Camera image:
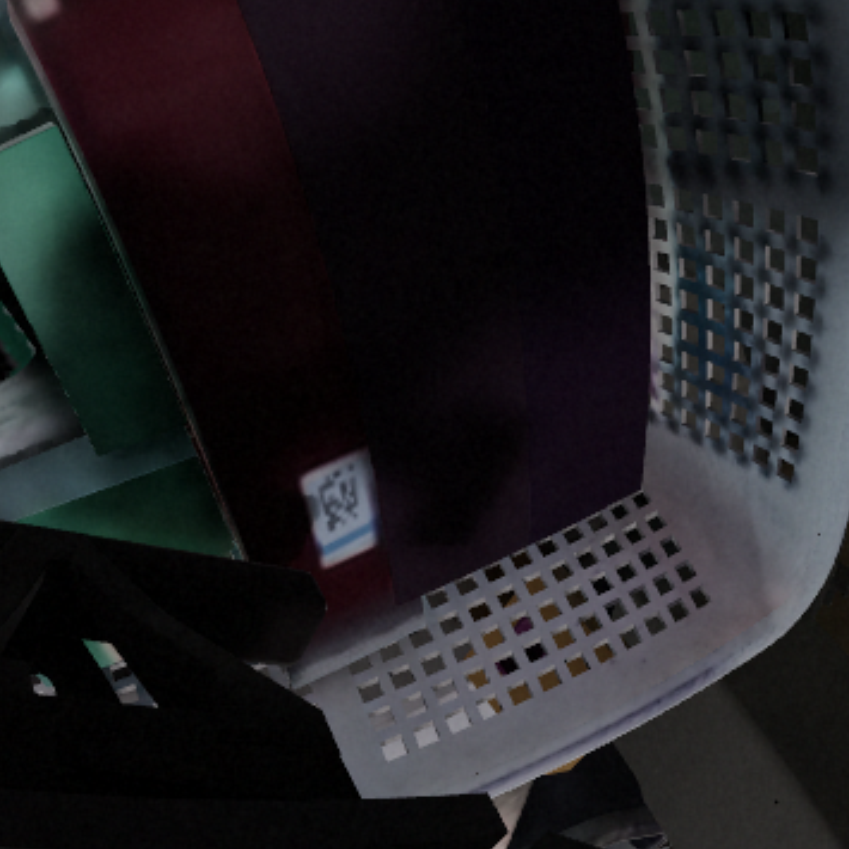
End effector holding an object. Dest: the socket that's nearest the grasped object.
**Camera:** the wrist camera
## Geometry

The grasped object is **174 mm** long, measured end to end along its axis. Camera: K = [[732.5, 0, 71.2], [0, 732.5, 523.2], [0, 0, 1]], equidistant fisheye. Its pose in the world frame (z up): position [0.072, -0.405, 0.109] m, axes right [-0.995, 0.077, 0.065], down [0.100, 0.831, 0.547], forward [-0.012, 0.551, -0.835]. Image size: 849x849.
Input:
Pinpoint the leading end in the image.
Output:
(308,620)
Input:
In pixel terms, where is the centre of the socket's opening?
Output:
(523,649)
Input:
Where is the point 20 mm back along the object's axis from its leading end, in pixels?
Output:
(241,611)
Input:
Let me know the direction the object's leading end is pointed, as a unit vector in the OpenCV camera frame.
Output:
[0.96, 0.17, 0.23]
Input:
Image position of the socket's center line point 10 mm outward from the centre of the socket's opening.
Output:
(513,648)
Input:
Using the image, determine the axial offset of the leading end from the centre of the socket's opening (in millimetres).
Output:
154.1
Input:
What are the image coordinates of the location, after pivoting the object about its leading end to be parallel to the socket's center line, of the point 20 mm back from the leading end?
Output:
(253,612)
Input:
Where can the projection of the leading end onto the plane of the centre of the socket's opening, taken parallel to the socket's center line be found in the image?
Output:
(547,653)
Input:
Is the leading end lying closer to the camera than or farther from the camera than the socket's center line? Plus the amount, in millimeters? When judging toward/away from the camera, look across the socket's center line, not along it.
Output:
11.9 mm closer
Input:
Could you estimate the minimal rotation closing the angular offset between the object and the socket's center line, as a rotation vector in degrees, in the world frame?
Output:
[-4, -11, -9]
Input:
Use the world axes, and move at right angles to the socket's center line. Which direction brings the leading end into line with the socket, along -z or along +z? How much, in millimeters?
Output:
9.2 mm -z
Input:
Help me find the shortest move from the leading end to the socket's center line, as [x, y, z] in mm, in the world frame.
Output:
[5.4, 5.3, -9.2]
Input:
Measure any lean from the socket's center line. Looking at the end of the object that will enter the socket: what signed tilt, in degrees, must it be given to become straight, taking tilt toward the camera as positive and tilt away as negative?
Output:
-15°
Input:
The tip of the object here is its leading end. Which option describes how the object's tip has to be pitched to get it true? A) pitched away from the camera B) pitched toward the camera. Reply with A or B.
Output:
A
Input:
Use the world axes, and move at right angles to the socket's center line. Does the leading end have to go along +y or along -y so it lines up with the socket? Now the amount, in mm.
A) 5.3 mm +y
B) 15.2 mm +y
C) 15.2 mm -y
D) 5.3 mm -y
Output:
A
